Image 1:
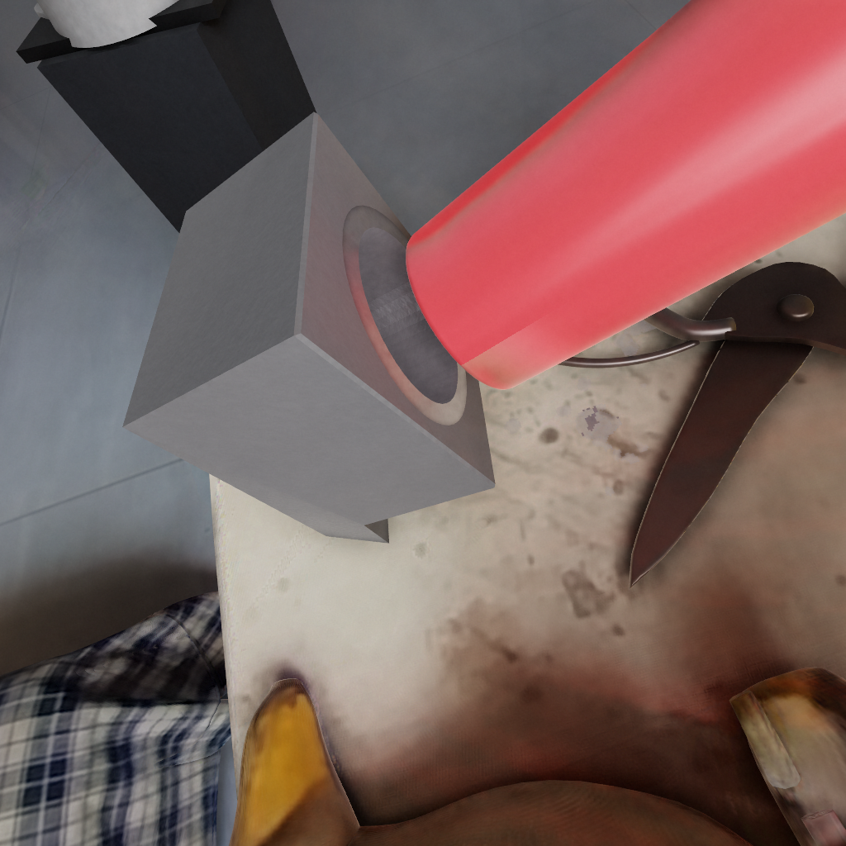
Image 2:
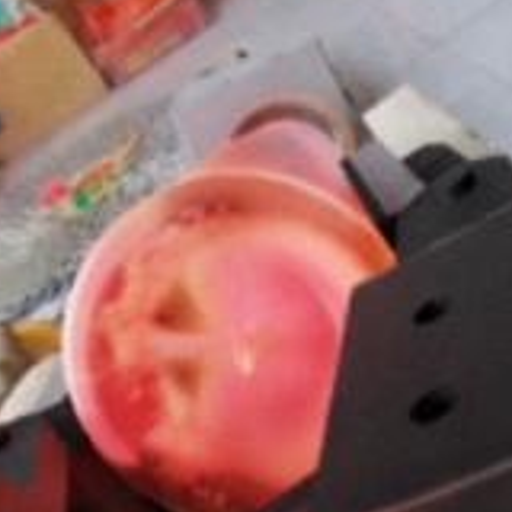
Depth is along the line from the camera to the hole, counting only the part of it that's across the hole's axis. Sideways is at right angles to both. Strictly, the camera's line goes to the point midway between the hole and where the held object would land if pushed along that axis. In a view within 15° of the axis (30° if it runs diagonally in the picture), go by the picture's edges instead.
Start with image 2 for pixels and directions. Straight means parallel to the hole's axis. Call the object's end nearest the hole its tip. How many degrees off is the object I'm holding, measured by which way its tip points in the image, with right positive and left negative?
2°
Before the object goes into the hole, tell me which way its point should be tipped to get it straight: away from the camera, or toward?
Toward
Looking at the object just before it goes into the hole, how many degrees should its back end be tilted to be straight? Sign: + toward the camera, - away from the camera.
-12°
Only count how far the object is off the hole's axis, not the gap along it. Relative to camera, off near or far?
Far
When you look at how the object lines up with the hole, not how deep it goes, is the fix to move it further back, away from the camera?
No
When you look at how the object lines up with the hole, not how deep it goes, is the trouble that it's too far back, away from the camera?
Yes
